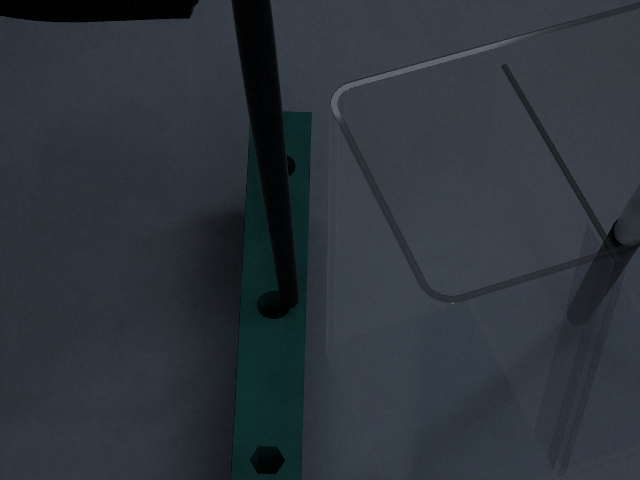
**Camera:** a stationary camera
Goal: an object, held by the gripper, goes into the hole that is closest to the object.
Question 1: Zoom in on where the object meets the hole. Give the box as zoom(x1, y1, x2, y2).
zoom(200, 240, 350, 390)
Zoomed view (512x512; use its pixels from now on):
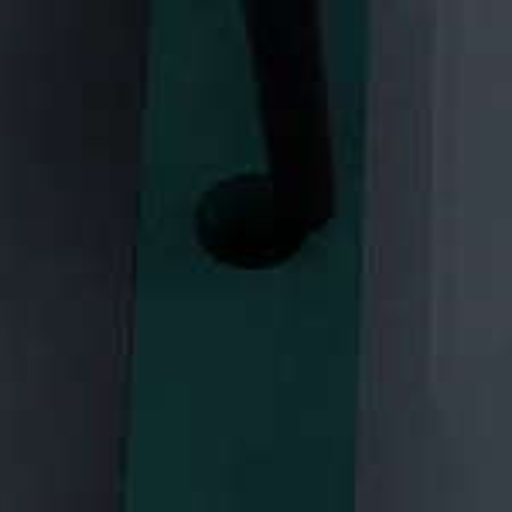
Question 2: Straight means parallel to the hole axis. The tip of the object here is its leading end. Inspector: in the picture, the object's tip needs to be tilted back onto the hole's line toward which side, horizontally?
Left
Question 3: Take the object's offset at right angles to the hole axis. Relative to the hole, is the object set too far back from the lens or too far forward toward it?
Too far forward toward the lens, 1.9 mm.
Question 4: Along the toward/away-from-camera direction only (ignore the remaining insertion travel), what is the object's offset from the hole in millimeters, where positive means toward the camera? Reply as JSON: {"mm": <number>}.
{"mm": 1.9}
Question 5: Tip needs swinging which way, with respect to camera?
Away from the camera.
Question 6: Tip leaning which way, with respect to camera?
Toward the camera.
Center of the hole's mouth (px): (251,220)
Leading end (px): (308,220)
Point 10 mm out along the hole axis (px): (252,137)
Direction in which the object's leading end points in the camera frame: [0.07, 0.63, 0.77]
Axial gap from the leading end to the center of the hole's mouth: 3.0 mm
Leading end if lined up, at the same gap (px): (251,196)
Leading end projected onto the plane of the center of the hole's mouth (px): (308,244)
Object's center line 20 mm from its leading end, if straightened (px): (312,49)
